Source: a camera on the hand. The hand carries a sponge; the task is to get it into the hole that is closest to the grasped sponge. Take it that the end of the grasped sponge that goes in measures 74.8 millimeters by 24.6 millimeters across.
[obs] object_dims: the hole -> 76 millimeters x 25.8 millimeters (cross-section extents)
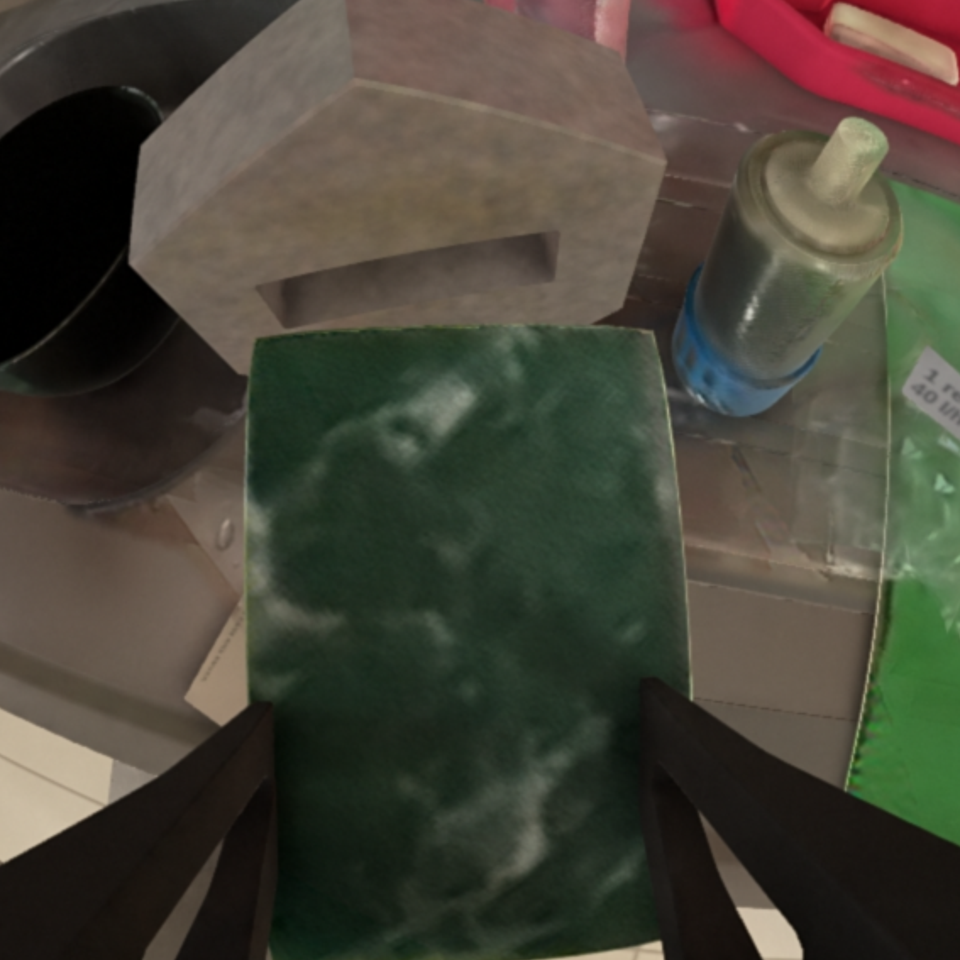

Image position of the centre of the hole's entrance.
(411, 280)
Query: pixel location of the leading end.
(454, 348)
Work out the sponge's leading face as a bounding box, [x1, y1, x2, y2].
[252, 323, 654, 378]
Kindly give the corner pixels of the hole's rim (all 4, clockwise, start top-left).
(253, 286), (560, 229), (554, 282), (284, 330)
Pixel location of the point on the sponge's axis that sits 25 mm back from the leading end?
(460, 473)
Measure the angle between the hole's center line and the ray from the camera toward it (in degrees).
58.7
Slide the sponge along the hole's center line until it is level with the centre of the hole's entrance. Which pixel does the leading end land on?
(429, 205)
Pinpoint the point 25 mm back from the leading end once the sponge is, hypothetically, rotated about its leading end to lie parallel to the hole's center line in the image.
(474, 471)
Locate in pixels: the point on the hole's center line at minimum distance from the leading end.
(430, 406)
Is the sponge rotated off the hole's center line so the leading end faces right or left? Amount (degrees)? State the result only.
6.0° right
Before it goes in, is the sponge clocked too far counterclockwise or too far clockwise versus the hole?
clockwise
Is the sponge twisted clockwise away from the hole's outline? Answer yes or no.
Yes
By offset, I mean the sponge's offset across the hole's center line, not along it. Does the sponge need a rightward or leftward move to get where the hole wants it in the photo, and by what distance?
Leftward, 7 mm
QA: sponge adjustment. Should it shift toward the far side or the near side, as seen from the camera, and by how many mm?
Far side, 31 mm
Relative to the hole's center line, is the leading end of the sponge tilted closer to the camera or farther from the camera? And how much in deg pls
1.4° closer
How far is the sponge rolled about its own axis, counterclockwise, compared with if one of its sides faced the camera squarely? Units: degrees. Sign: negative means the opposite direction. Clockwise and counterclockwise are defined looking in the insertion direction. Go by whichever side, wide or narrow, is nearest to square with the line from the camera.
-4.1
